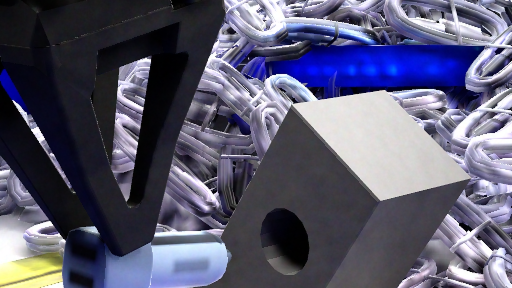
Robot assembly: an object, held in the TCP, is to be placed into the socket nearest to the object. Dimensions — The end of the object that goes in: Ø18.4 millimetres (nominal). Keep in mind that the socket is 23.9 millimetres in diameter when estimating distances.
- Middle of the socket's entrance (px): (284, 241)
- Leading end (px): (229, 256)
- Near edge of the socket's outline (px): (307, 235)
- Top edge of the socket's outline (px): (275, 208)
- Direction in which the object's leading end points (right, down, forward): [0.72, 0.01, 0.70]
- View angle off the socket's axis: 46.3°
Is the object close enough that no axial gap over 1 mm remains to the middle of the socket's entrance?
No
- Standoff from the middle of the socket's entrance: 26.0 mm
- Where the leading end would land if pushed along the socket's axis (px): (283, 241)
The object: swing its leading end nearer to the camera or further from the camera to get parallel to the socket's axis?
Nearer
